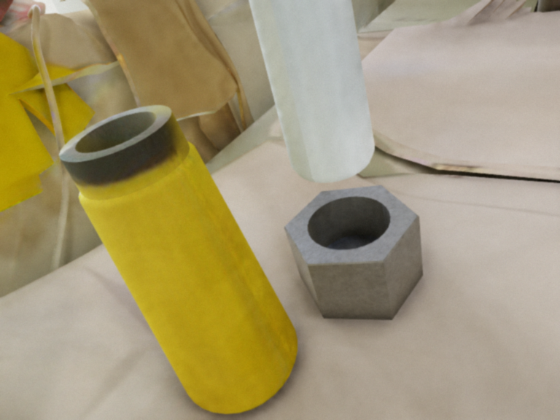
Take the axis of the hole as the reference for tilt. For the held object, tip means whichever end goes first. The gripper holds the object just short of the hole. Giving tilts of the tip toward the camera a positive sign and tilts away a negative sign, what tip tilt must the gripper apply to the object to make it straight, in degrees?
+4°
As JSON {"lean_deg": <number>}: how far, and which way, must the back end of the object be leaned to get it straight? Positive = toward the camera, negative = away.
{"lean_deg": -4}
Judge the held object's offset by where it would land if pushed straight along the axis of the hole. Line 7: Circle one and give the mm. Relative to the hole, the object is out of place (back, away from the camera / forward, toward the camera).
Back, away from the camera, 9.1 mm
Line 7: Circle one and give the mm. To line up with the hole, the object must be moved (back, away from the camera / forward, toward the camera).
Forward, toward the camera, 9.1 mm
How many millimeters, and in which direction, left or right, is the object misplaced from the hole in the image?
1.0 mm, left
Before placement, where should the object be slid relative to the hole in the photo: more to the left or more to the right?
It should be slid more to the right.
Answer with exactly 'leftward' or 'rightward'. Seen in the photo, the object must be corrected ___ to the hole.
rightward
